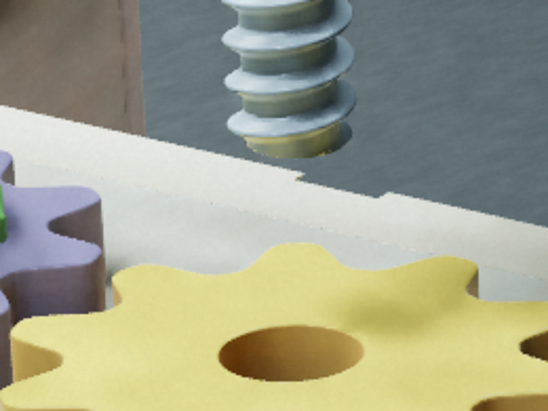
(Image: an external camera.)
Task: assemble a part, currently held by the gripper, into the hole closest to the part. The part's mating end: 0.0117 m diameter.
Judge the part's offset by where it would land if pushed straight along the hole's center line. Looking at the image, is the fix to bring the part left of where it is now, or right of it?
The fix is to bring it left.

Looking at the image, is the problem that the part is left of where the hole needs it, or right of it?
It's right of it.

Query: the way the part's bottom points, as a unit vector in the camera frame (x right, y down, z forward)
[0.03, 0.89, 0.45]

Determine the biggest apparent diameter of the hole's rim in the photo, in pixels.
145

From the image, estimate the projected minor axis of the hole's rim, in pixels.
57

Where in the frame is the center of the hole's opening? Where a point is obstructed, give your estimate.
[291, 352]

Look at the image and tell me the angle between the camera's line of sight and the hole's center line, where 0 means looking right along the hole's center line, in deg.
67

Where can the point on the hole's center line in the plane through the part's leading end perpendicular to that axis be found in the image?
[281, 146]

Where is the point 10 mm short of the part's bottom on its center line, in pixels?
[287, 35]

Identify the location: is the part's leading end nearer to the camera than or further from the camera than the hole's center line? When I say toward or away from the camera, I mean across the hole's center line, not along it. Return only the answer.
further

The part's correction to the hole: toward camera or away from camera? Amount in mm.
Toward camera, 1.4 mm.

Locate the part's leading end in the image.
[292, 140]

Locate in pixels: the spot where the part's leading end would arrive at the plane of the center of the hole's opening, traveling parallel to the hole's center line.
[301, 345]
